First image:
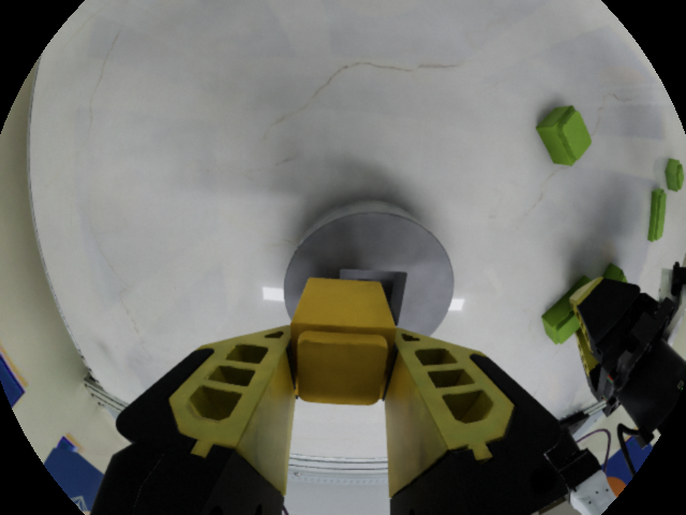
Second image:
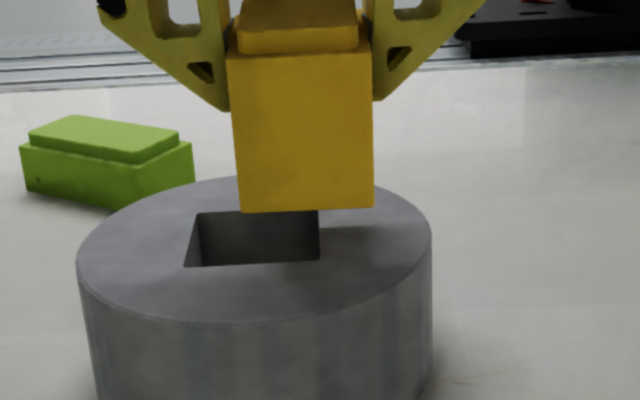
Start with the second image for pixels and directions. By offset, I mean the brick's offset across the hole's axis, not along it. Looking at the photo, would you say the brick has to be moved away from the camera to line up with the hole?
Yes

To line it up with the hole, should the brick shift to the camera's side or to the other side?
the other side

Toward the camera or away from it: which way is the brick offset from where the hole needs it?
Toward

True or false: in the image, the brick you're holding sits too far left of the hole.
False

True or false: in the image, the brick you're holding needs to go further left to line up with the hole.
True

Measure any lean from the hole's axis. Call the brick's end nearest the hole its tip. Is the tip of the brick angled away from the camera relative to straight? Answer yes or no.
yes
